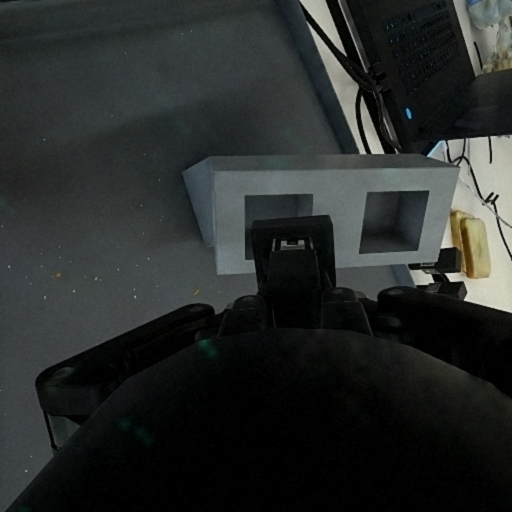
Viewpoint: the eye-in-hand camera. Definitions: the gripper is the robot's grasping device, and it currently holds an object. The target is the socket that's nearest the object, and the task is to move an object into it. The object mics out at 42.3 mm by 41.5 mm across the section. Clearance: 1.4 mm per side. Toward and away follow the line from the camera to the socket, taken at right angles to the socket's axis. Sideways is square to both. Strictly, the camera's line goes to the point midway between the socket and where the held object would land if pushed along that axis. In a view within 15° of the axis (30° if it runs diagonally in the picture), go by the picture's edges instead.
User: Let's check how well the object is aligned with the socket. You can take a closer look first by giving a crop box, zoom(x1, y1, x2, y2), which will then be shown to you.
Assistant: zoom(220, 140, 410, 330)
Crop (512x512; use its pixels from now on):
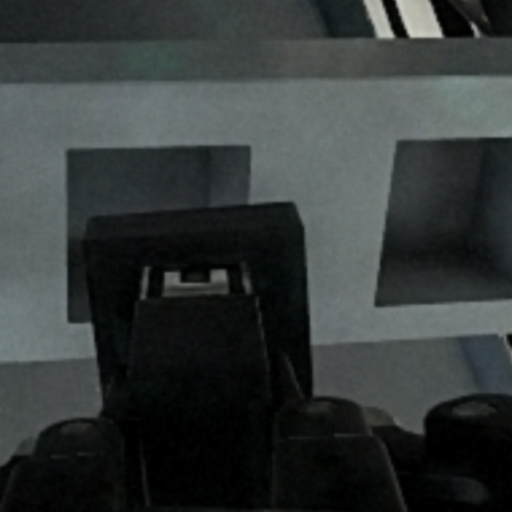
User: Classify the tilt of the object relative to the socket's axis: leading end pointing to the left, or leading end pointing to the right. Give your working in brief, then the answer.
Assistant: Leading end at (200, 302)
50 mm back along its center line: (201, 434)
If it were straight, that would be at (277, 432)
The difference has a component of 66.5 px to the left
At about 6.32 px/mm, that's 66.5 / 6.32 = 10.5 mm
Its tail end leans asin(10.5 / 50) = 12° that way, so its leading end points to the right
Answer: right
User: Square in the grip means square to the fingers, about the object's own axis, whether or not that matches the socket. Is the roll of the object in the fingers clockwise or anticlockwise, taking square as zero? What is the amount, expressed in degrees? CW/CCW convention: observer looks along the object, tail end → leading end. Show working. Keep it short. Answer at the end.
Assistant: Across its leading end, its midline runs from (98, 309) to (305, 296)
Square in the fingers, that would run from (99, 311) to (305, 293)
So it's rolled about 1° clockwise
Answer: 1 degree clockwise
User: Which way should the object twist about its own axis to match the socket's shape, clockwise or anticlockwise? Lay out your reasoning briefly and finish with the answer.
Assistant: Across its leading end, its midline runs from (98, 309) to (305, 296)
Matched to the socket, that would run from (98, 297) to (304, 308)
So it's rolled about 7° anticlockwise
Answer: clockwise
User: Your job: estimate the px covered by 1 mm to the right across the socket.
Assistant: 4.2
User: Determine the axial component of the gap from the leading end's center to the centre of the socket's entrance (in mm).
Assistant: 40.0
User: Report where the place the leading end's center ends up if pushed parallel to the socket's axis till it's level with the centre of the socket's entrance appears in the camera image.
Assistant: (160, 234)
